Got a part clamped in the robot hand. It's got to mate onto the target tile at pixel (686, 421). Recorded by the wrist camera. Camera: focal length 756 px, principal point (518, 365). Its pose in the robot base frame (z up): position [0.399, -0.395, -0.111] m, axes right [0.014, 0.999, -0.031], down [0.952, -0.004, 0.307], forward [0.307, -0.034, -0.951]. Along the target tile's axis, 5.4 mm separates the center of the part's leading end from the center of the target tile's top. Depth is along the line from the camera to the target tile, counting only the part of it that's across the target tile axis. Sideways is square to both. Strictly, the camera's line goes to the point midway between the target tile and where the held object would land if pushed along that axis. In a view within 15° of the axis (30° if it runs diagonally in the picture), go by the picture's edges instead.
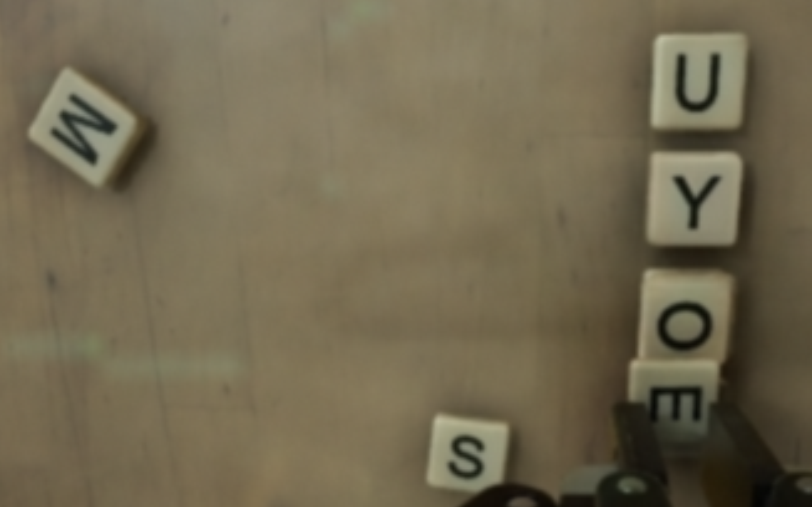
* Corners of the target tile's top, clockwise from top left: (647, 382), (731, 383), (724, 459), (643, 458)
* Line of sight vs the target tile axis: 24.4°
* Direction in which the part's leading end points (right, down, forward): [0.00, -0.29, 0.96]
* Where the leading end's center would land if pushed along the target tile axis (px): (667, 389)
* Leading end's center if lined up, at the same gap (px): (690, 430)
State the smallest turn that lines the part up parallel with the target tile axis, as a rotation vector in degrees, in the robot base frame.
[2, 1, 0]
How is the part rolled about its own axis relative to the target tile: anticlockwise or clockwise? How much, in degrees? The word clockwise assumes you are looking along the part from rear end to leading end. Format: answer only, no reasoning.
Anticlockwise, 1.0°
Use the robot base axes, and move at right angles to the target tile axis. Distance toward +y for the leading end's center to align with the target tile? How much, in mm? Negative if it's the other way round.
4.8
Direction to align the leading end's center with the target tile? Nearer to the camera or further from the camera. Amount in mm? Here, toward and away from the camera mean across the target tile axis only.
Further, 9.3 mm
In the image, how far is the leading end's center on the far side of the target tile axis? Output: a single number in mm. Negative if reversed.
-9.3
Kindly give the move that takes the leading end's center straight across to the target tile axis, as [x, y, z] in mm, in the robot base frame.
[8.0, 4.8, 0.0]
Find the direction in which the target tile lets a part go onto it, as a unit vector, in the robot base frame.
[0.00, 0.00, -1.00]
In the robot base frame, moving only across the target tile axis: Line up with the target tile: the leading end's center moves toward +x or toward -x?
+x
